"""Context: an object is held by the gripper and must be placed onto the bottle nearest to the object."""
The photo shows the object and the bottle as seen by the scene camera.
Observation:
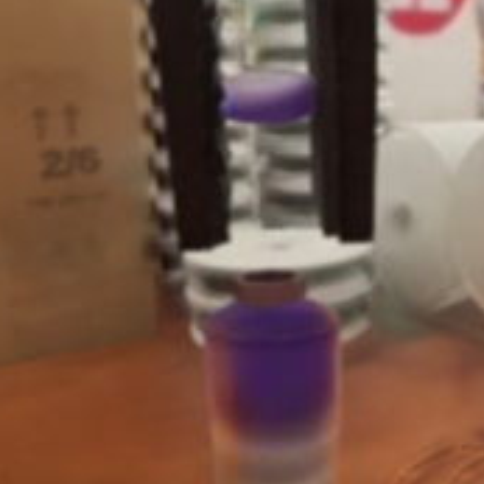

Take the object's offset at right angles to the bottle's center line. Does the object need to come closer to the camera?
Yes.
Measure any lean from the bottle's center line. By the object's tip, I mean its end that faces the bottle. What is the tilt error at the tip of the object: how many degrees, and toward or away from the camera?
13° away from the camera
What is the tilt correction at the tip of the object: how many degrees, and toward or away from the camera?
13° toward the camera
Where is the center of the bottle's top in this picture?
[269, 276]
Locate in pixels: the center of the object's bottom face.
[269, 114]
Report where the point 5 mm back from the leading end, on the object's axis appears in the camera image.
[268, 88]
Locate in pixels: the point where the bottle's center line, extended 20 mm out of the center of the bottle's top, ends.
[264, 169]
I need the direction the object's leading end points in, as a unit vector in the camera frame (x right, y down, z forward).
[0.08, 0.95, 0.30]
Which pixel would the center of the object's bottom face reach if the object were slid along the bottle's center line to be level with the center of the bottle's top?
[277, 268]
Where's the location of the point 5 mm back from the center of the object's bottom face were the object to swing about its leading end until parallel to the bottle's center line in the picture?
[267, 87]
